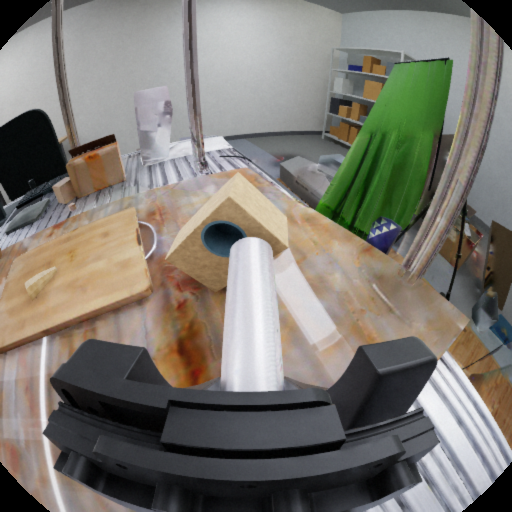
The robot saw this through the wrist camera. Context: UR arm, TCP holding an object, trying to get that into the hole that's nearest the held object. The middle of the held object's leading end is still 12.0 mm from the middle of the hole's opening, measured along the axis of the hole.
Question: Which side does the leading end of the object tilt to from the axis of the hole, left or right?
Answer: left

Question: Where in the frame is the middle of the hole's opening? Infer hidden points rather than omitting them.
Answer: (224, 240)

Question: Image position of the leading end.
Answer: (251, 252)

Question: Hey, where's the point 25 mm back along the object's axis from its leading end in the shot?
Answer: (251, 272)

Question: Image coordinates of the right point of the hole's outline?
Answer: (244, 244)

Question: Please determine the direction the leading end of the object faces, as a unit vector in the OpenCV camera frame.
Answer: [-0.02, -0.71, 0.71]

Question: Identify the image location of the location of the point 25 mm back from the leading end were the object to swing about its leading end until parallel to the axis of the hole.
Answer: (248, 271)

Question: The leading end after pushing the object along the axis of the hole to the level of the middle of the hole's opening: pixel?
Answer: (252, 244)
